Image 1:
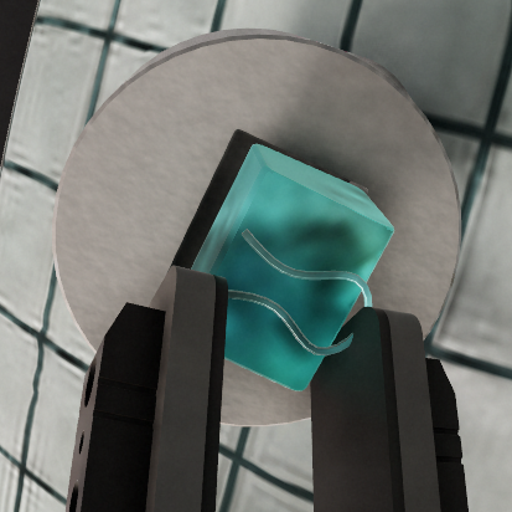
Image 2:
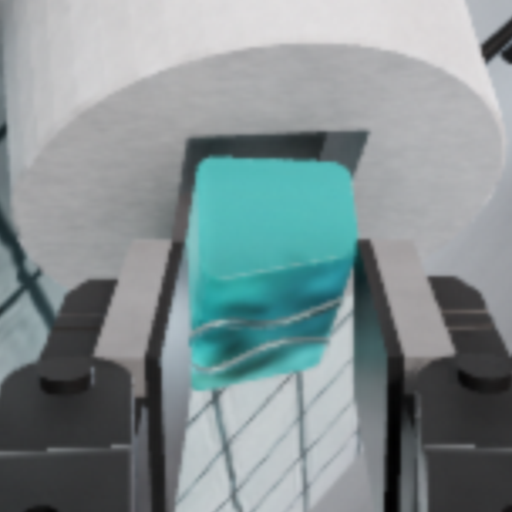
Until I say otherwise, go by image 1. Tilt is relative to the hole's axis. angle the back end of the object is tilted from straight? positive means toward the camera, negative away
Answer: -6°
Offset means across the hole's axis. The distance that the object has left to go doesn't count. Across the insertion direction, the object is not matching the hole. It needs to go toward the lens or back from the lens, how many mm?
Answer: Back from the lens, 1.1 mm.
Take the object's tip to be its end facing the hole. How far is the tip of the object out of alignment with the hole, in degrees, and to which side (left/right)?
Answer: 3 degrees, left
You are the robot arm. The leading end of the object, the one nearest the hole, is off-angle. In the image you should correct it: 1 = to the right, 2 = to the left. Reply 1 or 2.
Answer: 1
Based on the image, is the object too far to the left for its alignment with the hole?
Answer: No
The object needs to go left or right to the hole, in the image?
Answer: Left
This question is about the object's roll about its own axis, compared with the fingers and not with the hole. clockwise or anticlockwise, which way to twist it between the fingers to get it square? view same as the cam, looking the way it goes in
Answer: anticlockwise
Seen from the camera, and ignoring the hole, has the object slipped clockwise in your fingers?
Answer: Yes
